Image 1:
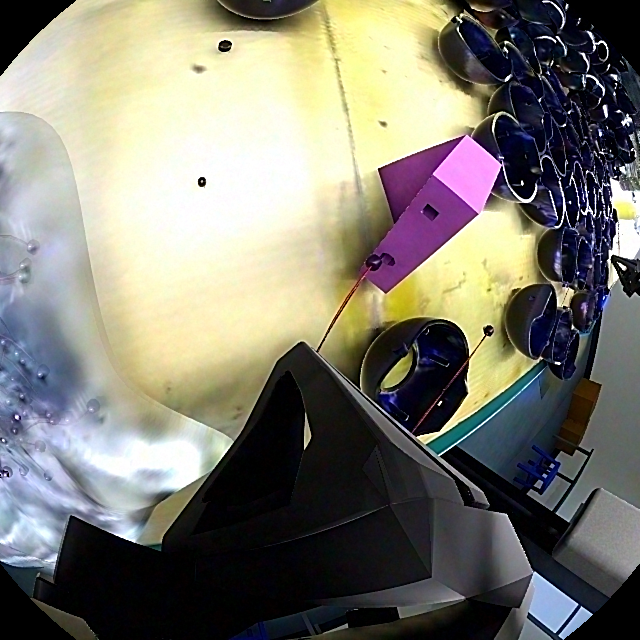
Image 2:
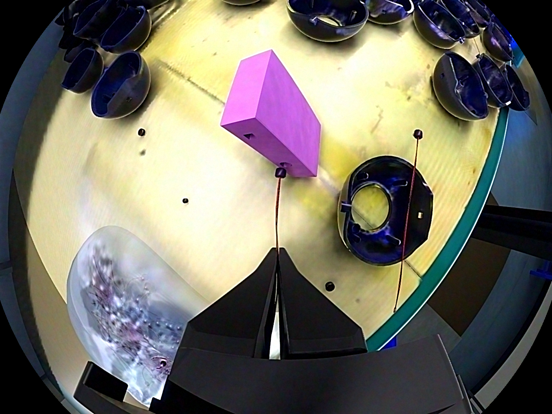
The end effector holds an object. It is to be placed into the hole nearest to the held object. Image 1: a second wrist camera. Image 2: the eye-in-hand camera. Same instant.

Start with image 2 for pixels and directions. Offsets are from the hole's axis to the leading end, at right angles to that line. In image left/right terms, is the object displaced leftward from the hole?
Yes
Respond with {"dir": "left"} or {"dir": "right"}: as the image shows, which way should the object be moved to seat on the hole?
{"dir": "right"}
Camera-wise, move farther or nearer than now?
Nearer
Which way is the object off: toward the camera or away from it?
Away from the camera, 3.4 mm.
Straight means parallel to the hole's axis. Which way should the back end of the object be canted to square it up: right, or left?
It should be canted left.
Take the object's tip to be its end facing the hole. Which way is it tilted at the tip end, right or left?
left
